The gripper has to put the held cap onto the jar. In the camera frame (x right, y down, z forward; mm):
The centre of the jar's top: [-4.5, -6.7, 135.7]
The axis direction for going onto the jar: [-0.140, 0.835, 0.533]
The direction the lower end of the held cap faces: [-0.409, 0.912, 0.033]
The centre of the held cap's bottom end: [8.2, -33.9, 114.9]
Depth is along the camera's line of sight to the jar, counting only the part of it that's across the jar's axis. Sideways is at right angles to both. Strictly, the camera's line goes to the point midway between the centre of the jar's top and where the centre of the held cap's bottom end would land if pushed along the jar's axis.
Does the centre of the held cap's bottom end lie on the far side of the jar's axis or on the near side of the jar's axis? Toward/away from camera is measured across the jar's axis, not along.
near side

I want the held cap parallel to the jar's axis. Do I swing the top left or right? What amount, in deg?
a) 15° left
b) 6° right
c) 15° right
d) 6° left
a

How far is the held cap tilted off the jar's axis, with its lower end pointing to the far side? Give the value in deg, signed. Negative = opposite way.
-30

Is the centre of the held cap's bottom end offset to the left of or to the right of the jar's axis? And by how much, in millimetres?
right, 8.0 mm
